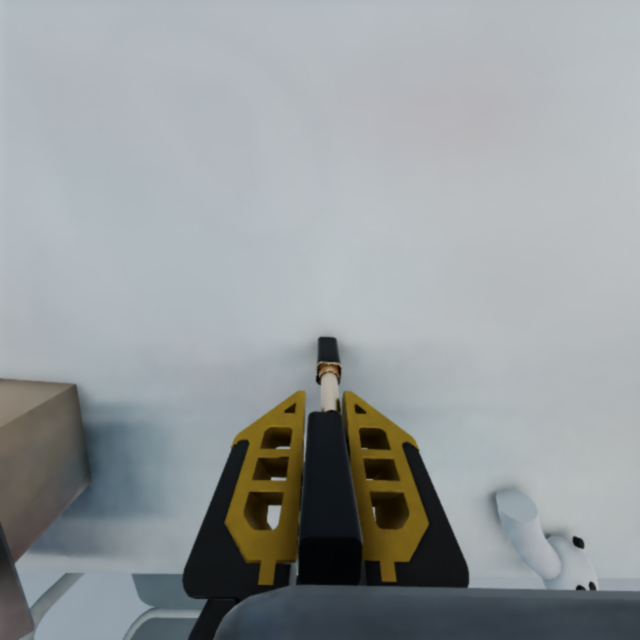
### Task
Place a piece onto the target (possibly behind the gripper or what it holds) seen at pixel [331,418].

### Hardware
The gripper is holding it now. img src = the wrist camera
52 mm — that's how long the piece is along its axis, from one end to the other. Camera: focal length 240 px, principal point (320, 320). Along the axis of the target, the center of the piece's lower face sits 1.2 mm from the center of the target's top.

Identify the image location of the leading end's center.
(324, 427)

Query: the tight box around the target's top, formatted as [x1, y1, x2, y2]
[320, 409, 342, 427]

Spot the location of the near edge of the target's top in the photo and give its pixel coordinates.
(331, 409)

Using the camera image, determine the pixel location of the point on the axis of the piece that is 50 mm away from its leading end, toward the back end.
(329, 554)

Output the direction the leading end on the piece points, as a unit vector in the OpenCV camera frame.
[-0.01, -0.15, 0.99]

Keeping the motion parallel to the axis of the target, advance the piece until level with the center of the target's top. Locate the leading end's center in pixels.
(324, 425)

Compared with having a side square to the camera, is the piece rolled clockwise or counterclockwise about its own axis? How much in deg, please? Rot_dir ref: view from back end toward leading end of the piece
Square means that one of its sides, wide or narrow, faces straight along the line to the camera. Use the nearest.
Clockwise, 4°

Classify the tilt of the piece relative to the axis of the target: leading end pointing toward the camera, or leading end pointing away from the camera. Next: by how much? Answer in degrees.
Away, 8°

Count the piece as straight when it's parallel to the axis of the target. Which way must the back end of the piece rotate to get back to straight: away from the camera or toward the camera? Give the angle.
Away from the camera, 8°

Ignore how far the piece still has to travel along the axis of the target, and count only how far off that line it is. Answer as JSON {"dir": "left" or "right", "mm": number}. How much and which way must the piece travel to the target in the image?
{"dir": "right", "mm": 3.2}

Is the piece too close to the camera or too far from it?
Too far

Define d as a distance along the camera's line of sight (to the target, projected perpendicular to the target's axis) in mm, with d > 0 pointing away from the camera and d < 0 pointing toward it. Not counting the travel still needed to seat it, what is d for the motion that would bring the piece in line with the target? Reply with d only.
-3.3

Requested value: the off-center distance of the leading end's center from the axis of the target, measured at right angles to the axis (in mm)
4.6 mm
